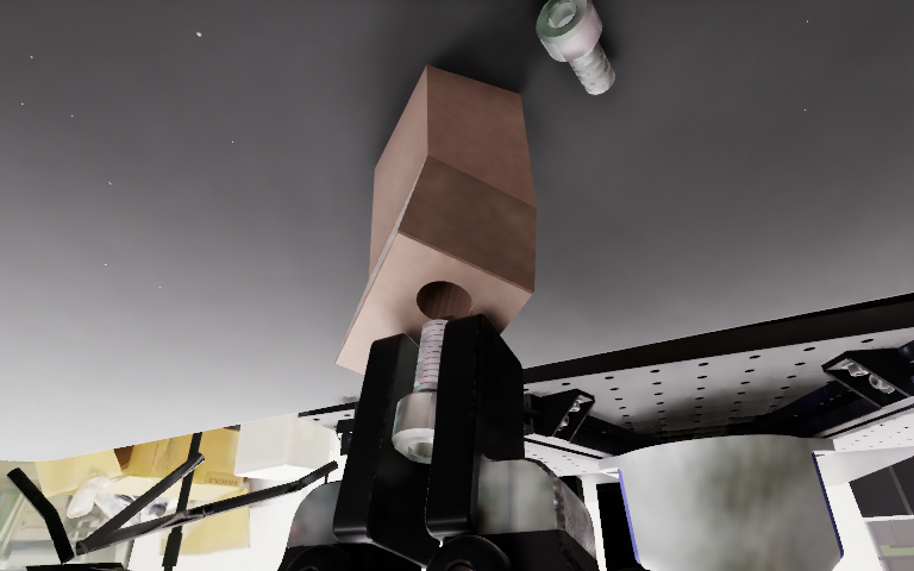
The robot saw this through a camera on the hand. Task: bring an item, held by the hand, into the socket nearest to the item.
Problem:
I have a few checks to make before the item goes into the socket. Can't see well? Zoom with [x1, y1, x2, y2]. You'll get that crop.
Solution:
[270, 220, 540, 490]
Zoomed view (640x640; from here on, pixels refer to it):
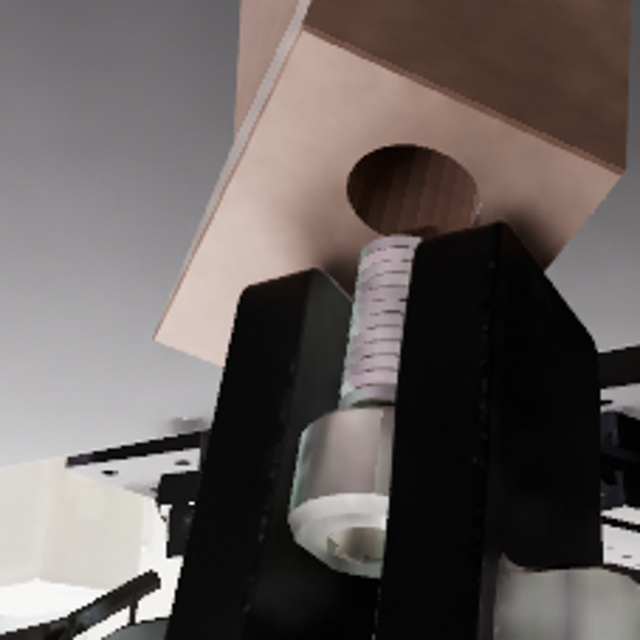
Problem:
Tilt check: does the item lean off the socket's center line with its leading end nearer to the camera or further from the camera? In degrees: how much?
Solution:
7° nearer
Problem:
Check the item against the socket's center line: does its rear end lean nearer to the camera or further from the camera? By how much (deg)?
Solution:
7° further
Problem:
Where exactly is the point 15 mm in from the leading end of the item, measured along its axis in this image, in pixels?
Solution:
(387, 422)
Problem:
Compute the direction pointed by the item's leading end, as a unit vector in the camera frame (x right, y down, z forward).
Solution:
[0.07, -0.75, 0.66]
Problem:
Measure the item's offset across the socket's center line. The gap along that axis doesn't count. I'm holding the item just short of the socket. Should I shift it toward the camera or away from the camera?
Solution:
I should shift it toward the camera.
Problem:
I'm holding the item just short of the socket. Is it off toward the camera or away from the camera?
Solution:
It's off away from the camera.
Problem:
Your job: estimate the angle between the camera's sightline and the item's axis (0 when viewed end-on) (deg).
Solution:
54
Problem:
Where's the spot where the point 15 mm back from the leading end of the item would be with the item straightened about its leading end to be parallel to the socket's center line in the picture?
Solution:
(373, 406)
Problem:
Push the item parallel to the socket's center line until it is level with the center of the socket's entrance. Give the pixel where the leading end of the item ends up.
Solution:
(407, 254)
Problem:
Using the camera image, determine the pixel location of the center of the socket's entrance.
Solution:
(413, 196)
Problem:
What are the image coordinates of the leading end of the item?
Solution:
(405, 263)
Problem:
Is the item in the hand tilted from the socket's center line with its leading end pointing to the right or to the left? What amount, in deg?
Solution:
5° left
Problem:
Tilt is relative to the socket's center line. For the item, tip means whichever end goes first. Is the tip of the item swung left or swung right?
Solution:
It's swung left.
